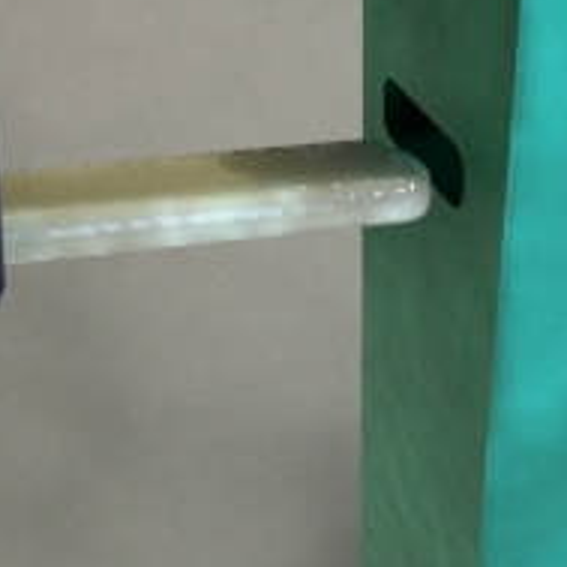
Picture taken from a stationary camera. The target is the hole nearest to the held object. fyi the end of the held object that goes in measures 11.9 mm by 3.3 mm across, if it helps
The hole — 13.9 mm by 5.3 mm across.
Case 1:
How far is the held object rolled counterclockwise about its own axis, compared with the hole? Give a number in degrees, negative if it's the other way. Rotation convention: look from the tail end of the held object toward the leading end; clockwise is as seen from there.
12
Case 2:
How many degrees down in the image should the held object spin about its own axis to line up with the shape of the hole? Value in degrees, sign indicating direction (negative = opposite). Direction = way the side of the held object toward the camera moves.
12
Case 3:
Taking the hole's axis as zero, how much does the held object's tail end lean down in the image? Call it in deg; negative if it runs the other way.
-6
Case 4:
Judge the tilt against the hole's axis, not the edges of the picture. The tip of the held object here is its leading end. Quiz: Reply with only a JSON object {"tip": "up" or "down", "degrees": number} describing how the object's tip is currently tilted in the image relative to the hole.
{"tip": "down", "degrees": 6}
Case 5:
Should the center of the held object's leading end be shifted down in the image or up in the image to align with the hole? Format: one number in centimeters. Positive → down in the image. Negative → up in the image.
-0.23
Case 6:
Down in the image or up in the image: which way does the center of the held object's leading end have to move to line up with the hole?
Up
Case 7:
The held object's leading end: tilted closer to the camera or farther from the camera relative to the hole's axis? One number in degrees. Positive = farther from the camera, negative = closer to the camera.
2
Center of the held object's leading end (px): (419, 174)
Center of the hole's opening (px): (421, 142)
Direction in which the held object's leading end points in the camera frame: [0.89, -0.16, 0.43]
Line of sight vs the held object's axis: 66°
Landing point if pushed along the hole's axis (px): (435, 170)
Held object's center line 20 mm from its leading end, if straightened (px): (162, 232)
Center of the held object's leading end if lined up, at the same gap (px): (406, 145)
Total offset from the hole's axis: 0.27 cm
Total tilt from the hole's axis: 7°
